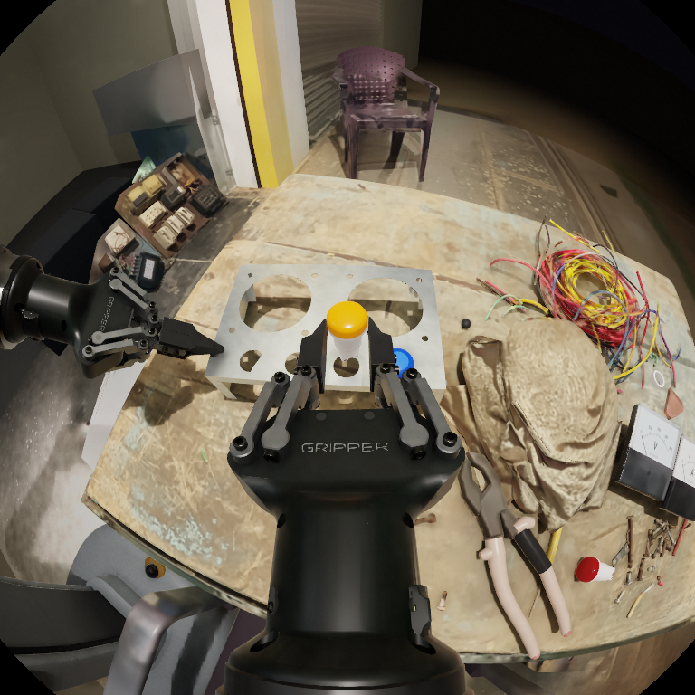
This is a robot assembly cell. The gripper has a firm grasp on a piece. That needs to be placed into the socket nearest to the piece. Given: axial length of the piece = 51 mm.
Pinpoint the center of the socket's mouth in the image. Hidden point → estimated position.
(346, 365)
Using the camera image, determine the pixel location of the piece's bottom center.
(348, 354)
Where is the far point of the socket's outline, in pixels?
(346, 354)
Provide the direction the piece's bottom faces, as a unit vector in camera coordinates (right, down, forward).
[0.02, 0.55, 0.84]
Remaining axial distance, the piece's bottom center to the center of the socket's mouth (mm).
15 mm
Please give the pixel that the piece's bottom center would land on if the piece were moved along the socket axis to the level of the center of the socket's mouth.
(348, 363)
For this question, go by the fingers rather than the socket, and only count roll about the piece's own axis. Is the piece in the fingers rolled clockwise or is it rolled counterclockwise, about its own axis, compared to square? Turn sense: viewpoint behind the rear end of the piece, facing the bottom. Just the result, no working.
counterclockwise
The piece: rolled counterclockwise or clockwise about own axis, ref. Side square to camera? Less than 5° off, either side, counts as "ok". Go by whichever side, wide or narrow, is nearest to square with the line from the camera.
counterclockwise
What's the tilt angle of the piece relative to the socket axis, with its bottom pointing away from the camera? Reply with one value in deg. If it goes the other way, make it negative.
-2
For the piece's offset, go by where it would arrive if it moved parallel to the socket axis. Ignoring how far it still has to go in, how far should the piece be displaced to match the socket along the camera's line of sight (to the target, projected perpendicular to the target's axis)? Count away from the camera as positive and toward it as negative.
-2 mm
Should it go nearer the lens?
Yes
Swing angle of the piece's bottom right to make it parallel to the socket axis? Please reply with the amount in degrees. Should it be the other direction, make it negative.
-1
